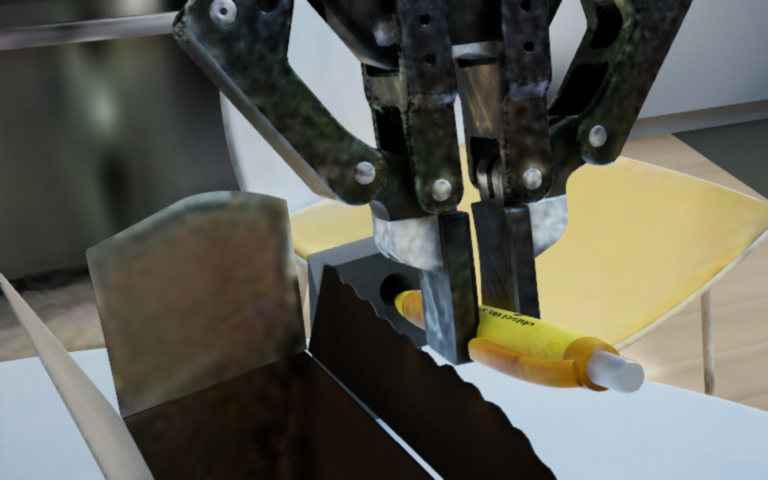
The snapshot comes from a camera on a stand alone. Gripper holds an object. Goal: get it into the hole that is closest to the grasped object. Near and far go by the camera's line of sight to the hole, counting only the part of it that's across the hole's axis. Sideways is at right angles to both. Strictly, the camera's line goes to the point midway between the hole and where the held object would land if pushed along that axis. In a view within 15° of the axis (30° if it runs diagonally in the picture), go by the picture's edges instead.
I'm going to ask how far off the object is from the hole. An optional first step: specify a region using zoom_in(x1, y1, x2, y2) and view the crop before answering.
zoom_in(360, 250, 460, 350)
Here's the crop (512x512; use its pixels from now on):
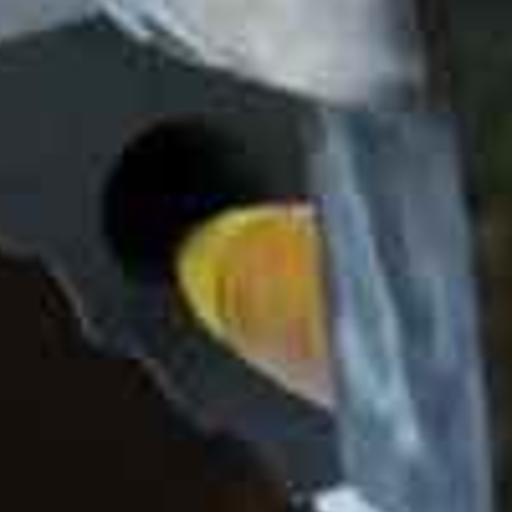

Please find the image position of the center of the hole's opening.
[189, 208]

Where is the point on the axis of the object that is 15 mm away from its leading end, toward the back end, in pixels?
[295, 289]

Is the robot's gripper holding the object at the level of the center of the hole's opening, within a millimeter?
yes

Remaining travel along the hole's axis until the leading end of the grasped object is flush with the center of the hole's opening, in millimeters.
1 mm

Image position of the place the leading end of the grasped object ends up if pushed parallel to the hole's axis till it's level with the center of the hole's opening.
[212, 262]

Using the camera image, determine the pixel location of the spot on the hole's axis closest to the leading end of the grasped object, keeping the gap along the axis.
[192, 209]

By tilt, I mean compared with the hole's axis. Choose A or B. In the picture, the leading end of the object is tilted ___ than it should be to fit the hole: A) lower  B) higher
A

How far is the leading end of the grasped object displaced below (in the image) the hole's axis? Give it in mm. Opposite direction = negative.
2

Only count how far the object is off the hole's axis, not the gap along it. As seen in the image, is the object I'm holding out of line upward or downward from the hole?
downward

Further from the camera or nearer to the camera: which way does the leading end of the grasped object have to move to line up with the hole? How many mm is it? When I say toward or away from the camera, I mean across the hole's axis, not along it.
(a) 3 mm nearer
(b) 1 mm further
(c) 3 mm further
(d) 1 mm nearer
a

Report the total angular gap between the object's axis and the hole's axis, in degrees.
2 degrees
